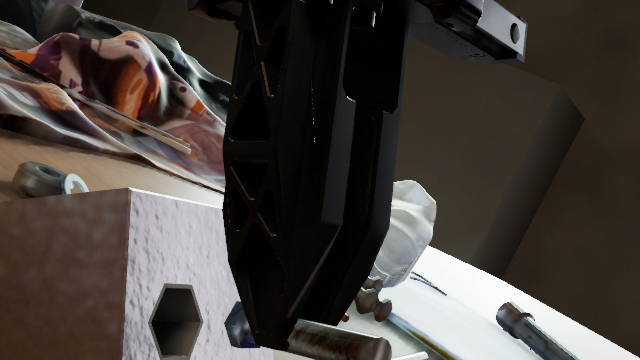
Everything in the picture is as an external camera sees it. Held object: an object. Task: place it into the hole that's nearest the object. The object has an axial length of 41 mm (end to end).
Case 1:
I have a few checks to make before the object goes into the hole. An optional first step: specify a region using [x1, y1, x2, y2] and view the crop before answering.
[70, 20, 410, 360]
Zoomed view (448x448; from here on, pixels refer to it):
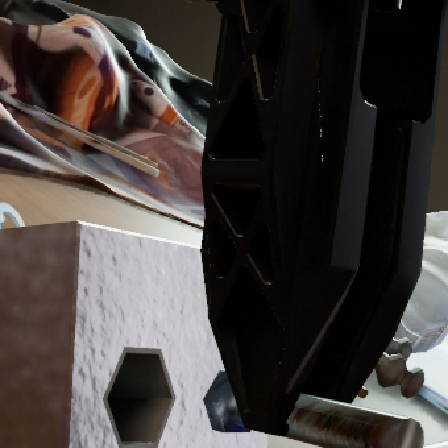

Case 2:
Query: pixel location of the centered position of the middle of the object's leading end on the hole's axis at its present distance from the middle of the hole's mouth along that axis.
[197, 399]

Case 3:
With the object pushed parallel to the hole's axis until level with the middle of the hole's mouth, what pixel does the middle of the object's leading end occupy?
[171, 398]

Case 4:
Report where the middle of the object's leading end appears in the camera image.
[227, 399]

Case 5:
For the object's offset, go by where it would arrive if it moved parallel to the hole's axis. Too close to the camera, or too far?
Too far.

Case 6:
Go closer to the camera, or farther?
Closer.

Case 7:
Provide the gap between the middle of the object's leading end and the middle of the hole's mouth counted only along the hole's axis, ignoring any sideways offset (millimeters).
12.4

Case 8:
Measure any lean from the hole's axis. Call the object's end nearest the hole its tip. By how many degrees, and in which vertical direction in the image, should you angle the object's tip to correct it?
8° down

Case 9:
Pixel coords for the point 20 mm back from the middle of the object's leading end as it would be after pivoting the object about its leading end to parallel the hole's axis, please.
[325, 400]

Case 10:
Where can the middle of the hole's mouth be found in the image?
[141, 398]

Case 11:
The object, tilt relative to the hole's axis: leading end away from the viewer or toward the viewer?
Away

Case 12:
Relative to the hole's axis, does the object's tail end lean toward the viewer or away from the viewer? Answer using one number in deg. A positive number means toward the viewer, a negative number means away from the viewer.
12

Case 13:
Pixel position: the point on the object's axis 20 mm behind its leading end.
[308, 419]
